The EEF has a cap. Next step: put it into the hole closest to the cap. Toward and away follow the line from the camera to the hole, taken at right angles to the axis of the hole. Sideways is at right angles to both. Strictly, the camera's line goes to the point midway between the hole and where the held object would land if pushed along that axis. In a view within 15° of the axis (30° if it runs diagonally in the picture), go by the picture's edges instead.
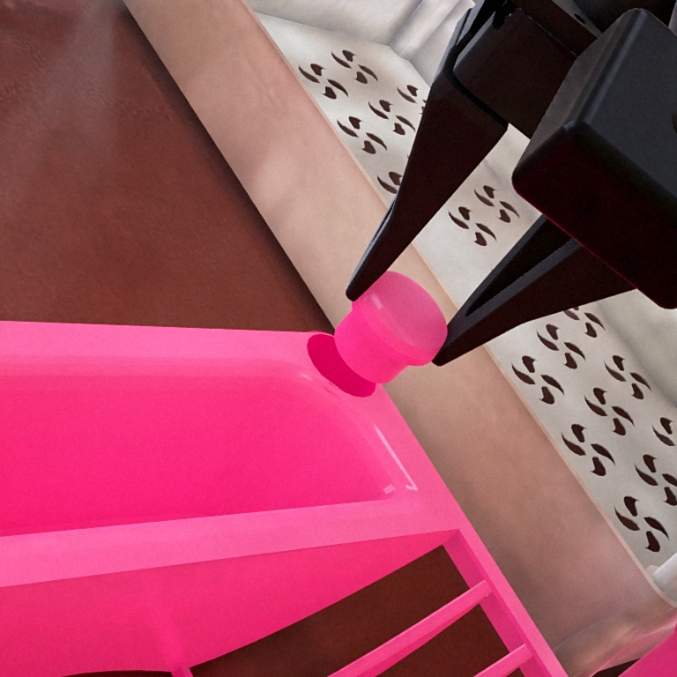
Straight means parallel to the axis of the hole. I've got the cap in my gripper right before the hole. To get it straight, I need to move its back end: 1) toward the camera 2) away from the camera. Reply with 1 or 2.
2
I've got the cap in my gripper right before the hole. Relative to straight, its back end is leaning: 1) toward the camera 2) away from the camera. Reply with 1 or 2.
1
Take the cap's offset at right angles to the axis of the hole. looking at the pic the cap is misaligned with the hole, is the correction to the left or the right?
to the left
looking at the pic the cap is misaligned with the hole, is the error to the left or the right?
to the right
